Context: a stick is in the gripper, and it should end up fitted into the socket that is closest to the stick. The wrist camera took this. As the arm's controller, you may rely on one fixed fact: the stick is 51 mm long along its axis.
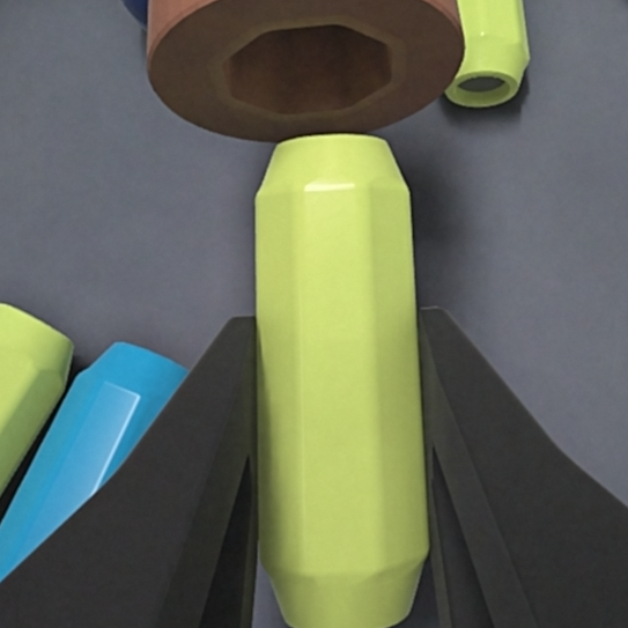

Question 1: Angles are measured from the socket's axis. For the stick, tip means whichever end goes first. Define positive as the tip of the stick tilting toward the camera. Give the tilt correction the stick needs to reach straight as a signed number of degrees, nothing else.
-17

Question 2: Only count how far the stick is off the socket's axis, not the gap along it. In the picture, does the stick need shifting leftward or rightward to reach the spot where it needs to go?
It needs shifting leftward.

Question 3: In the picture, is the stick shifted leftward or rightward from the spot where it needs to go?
It's shifted rightward.

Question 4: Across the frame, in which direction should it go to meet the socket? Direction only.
left

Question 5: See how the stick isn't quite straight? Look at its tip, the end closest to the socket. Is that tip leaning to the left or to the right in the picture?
Right

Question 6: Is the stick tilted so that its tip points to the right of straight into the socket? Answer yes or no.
yes

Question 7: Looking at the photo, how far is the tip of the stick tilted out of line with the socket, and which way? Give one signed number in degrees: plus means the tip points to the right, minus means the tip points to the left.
3°

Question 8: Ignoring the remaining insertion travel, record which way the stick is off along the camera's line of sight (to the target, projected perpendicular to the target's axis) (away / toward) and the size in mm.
Away, 8.8 mm

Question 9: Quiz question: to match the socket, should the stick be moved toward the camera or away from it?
Toward it
